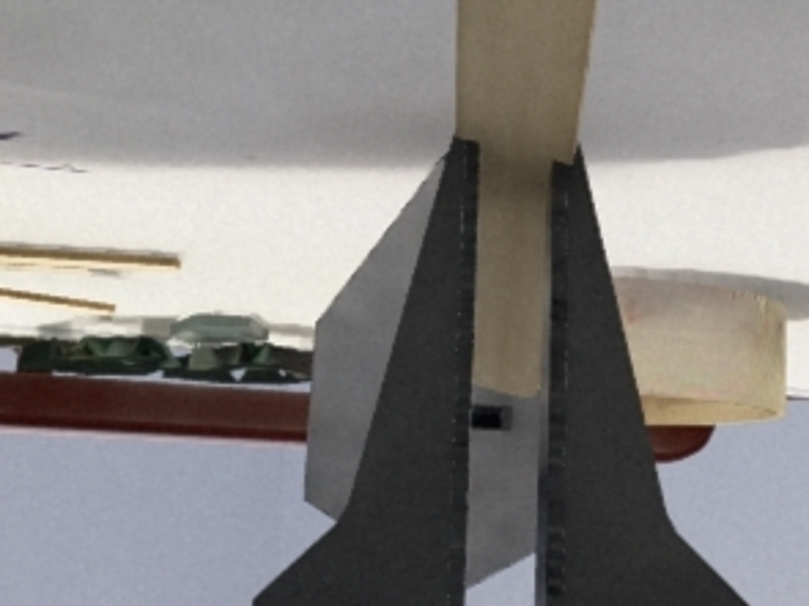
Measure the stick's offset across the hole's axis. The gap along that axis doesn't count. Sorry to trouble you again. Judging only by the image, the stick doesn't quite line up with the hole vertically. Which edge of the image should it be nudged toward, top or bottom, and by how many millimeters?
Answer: Bottom, 1.7 mm

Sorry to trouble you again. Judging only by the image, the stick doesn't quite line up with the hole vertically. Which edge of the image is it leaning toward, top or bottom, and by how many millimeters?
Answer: Top, 1.7 mm

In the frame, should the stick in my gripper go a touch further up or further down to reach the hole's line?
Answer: down

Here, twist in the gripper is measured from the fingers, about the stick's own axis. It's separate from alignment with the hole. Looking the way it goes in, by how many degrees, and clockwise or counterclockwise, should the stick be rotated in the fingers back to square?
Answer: It should be rotated 15° counterclockwise back to square.

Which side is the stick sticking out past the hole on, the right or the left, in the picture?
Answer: right

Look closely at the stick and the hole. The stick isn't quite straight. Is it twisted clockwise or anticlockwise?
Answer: clockwise

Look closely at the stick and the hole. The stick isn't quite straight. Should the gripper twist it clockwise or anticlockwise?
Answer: anticlockwise

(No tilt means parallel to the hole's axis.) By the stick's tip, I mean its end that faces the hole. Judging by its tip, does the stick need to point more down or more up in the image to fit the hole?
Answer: up
